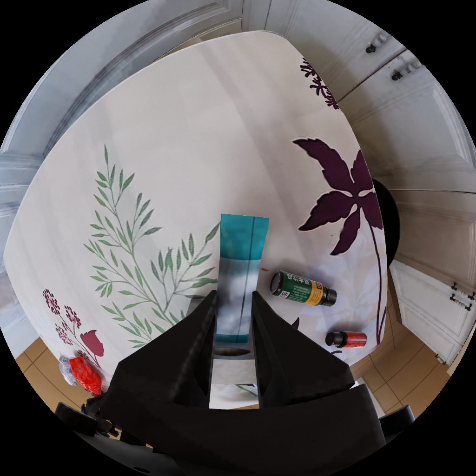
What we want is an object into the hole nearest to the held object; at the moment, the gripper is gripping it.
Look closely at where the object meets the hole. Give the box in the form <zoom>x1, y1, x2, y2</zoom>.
<zoom>160, 200, 350, 390</zoom>
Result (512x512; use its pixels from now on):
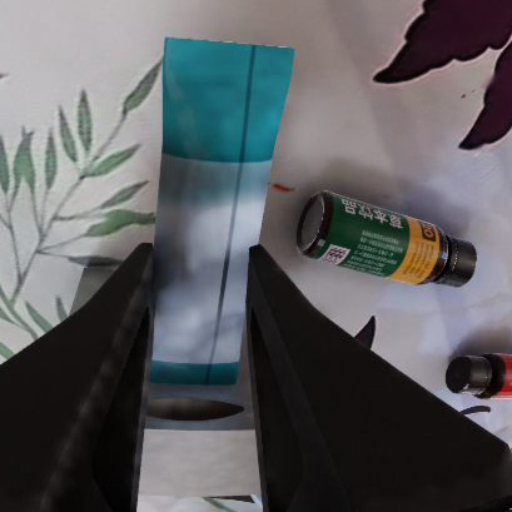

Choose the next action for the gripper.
Swing the object's tail end 4 degrees away from the camera, pivoting on its leading end. Move the object 9.5 mm toward the camera. Then guide it straight in.

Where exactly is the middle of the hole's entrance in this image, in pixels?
(187, 409)

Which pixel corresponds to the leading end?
(189, 383)

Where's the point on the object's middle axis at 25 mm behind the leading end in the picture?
(197, 321)

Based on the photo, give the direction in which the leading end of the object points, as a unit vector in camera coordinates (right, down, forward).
[-0.10, 0.96, 0.27]

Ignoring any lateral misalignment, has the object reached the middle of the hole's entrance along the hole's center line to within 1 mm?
yes

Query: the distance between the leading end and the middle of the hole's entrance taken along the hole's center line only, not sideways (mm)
0.8

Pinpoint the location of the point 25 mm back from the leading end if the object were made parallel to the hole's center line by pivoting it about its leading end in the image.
(196, 316)

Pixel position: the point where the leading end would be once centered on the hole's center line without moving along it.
(187, 407)

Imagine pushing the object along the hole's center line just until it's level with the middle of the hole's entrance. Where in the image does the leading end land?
(189, 385)
